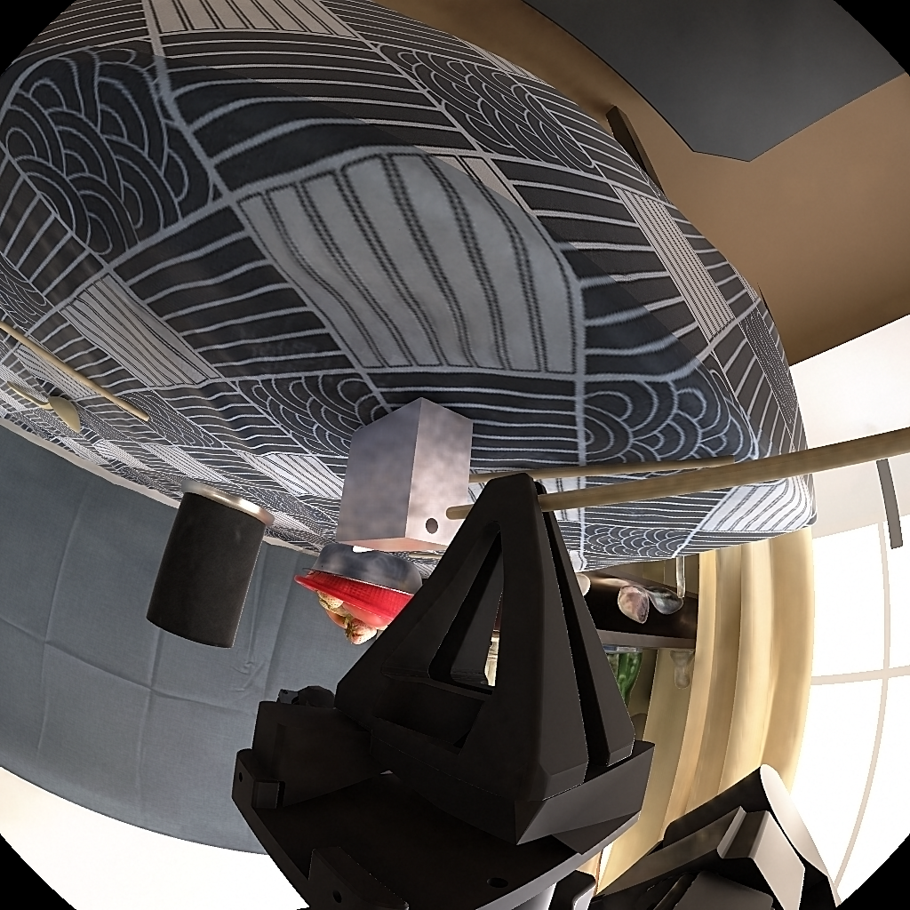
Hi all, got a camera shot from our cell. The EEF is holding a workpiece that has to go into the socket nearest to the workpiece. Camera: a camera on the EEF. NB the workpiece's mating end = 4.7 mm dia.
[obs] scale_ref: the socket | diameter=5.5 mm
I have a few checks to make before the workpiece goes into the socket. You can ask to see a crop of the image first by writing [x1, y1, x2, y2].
[390, 470, 490, 570]
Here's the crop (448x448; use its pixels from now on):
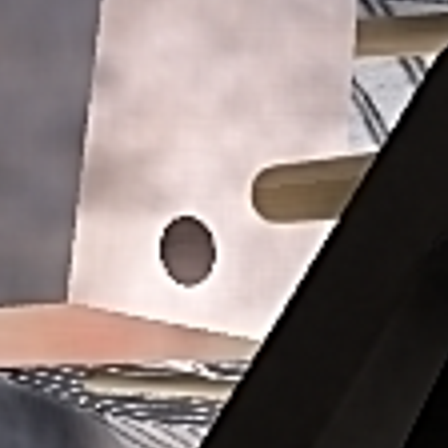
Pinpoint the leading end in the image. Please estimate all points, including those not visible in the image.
(267, 195)
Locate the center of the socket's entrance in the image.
(188, 251)
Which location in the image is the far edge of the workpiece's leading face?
(289, 192)
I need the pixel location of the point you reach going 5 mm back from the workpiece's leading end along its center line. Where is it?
(314, 190)
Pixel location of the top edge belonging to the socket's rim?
(183, 215)
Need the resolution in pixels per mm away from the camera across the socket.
10.4
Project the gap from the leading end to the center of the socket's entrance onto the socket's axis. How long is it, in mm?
7.7 mm
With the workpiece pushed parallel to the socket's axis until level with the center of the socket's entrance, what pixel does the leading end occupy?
(202, 205)
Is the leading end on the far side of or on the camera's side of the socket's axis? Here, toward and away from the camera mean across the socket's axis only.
Far side
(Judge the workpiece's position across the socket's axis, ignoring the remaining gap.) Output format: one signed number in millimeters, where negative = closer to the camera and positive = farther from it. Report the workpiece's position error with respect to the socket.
2.0
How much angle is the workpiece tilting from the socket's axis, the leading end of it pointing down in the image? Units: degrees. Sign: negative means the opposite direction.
-2
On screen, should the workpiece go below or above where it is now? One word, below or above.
below
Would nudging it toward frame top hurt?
Yes
